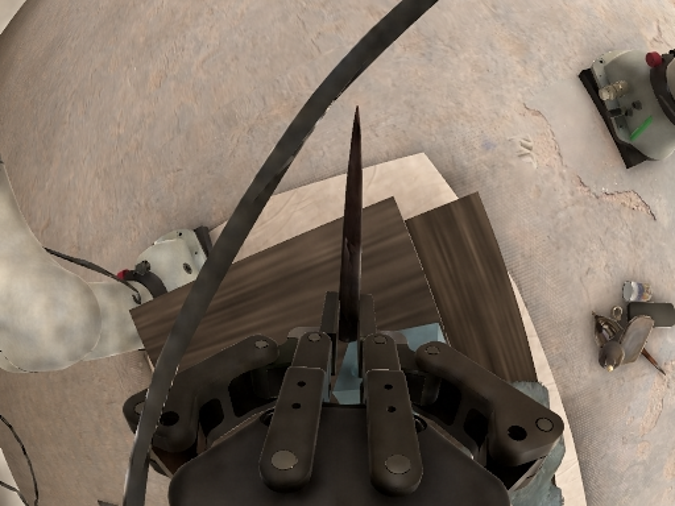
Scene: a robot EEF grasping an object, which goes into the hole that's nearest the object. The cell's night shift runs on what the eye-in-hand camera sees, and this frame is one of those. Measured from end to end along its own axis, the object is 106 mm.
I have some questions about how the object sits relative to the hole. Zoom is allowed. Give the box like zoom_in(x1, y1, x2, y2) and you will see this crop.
zoom_in(210, 240, 400, 430)
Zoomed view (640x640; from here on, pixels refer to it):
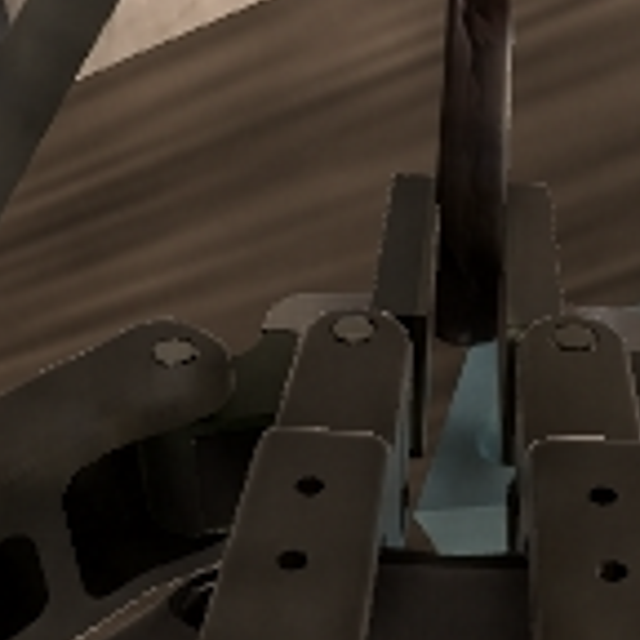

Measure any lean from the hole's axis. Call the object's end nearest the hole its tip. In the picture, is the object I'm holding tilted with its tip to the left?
Yes

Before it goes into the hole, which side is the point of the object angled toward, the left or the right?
It's angled toward the left.

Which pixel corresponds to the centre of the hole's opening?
[521, 425]

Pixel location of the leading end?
[464, 326]

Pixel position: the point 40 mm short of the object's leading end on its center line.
[477, 79]

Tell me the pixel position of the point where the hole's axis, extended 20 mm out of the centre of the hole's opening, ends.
[470, 335]

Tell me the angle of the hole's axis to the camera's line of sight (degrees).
49°

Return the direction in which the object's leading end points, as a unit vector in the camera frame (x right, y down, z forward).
[-0.03, 0.91, 0.41]

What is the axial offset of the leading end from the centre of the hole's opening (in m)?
0.0221 m

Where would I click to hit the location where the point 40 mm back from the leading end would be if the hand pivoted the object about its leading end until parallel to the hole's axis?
[340, 104]

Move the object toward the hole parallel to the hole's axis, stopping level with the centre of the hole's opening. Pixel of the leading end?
[520, 425]
